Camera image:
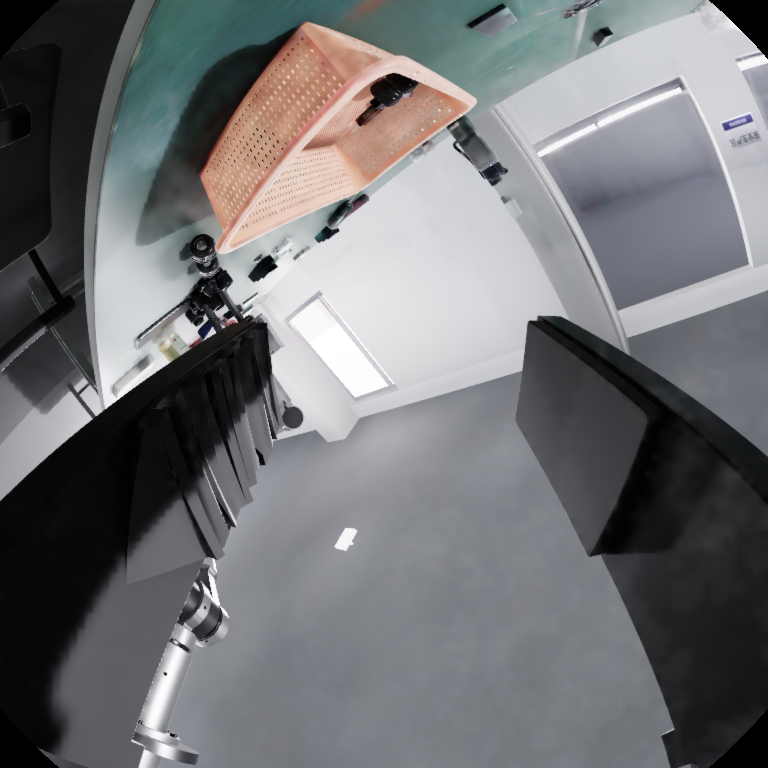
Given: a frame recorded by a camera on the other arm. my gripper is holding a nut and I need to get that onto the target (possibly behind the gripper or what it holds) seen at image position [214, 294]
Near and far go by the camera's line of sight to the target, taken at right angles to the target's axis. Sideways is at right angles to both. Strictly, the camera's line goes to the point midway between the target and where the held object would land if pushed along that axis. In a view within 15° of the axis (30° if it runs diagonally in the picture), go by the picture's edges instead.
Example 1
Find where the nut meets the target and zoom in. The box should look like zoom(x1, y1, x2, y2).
zoom(160, 260, 260, 360)
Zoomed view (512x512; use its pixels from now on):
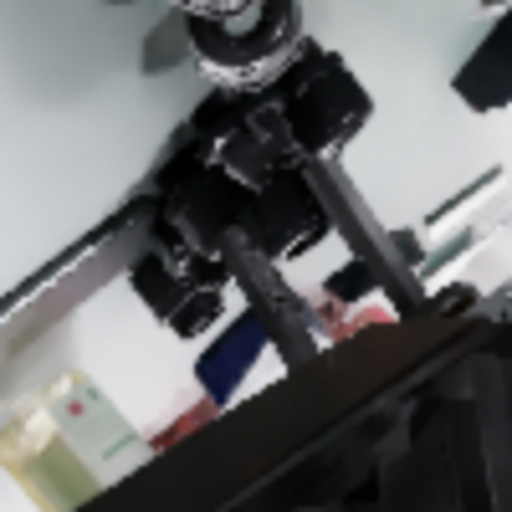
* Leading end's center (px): (276, 192)
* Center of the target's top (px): (280, 175)
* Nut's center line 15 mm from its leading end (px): (294, 220)
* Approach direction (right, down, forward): [-0.60, -0.73, -0.32]
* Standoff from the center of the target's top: 5.2 mm
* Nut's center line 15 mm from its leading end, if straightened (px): (297, 219)
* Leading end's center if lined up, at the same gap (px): (288, 184)
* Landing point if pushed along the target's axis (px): (268, 183)

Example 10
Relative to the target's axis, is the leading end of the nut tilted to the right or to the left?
Right

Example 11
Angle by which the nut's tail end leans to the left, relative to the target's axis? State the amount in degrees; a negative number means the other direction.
6

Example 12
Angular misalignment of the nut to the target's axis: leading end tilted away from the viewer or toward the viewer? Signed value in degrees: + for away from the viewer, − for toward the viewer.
6

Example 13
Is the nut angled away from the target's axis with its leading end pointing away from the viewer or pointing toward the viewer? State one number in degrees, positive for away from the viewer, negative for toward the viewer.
6
